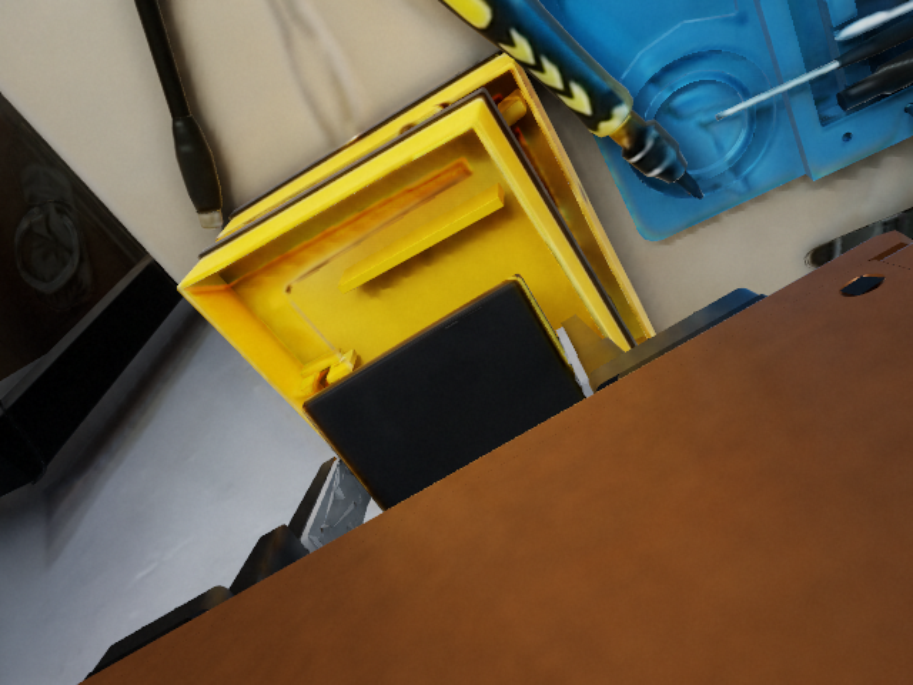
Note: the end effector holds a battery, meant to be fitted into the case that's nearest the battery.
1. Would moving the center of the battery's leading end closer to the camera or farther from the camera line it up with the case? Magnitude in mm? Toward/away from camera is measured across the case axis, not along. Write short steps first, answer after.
Leading end at x=491, y=460, case at x=471, y=409
Gap along the axis ≈ 17.0 mm
Pushed straight in, it lands at x=492, y=420
Its miss has a component of 9.3 px farther from the camera
Scale that way ≈ 2.5 px/mm
Offset = 9.3 / 2.5 = 3.7 mm
So: 3.7 mm closer
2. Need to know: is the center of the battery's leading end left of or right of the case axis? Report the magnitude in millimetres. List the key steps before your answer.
Leading end at x=491, y=460, case at x=471, y=409
Gap along the axis ≈ 17.0 mm
Pushed straight in, it lands at x=492, y=420
Its miss has a component of 21.7 px right
Scale that way ≈ 3.3 px/mm
Offset = 21.7 / 3.3 = 6.6 mm
So: 6.6 mm right
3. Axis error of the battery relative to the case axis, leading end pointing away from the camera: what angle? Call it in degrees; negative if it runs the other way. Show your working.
Leading end at x=491, y=460
10 mm back along its center line: x=495, y=481
If it were straight, that would be at x=490, y=487
The difference has a component of 5.7 px closer to the camera
At about 2.59 px/mm, that's 5.7 / 2.59 = 2.2 mm
Its tail end leans asin(2.2 / 10) = 13° that way, so its leading end points farther from the camera
So: 13
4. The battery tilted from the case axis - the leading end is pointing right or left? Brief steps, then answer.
Leading end at x=491, y=460
10 mm back along its center line: x=495, y=481
If it were straight, that would be at x=490, y=487
The difference has a component of 4.4 px right
At about 3.72 px/mm, that's 4.4 / 3.72 = 1.2 mm
Its tail end leans asin(1.2 / 10) = 7° that way, so its leading end points left
So: left
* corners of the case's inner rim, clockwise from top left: x=184, y=290, x=469, y=108, x=711, y=509, x=473, y=586
